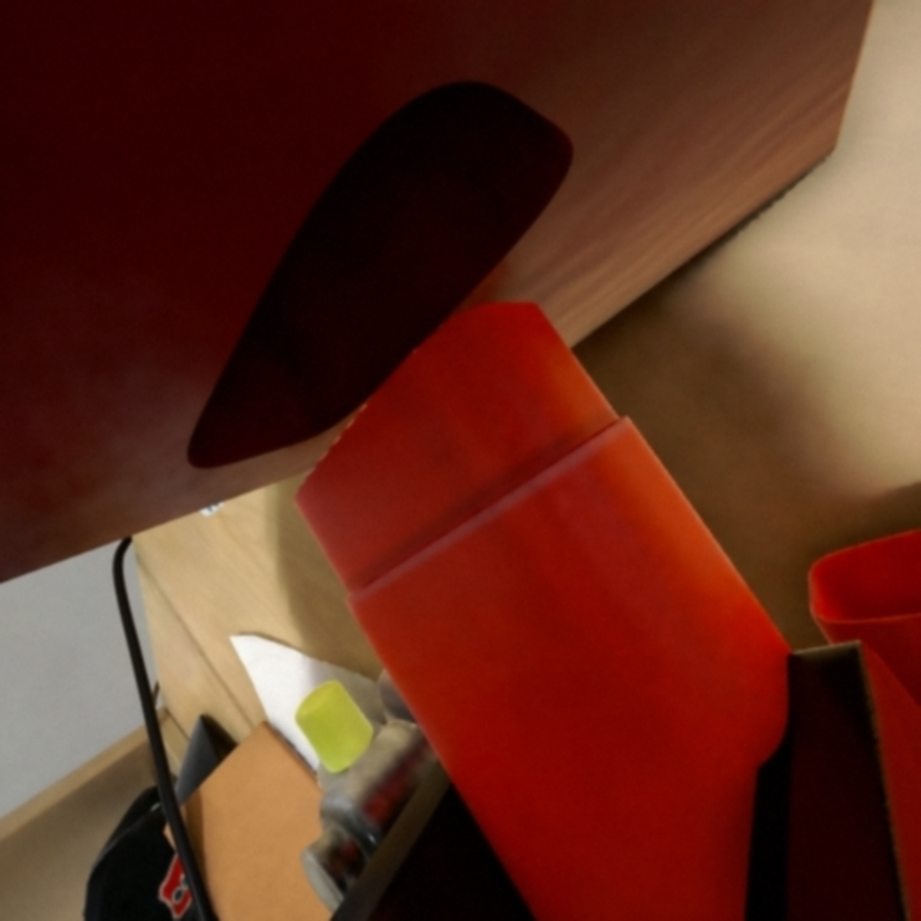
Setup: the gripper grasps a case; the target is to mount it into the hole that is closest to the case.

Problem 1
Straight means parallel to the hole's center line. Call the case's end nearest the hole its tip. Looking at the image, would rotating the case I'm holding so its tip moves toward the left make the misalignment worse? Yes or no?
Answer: Yes
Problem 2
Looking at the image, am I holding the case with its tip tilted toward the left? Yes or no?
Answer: Yes
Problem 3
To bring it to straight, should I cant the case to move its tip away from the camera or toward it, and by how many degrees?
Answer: Tip toward the camera, 3°
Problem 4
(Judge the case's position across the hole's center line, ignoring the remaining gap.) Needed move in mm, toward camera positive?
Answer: 16.6 mm
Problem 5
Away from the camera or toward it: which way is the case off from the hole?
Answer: away
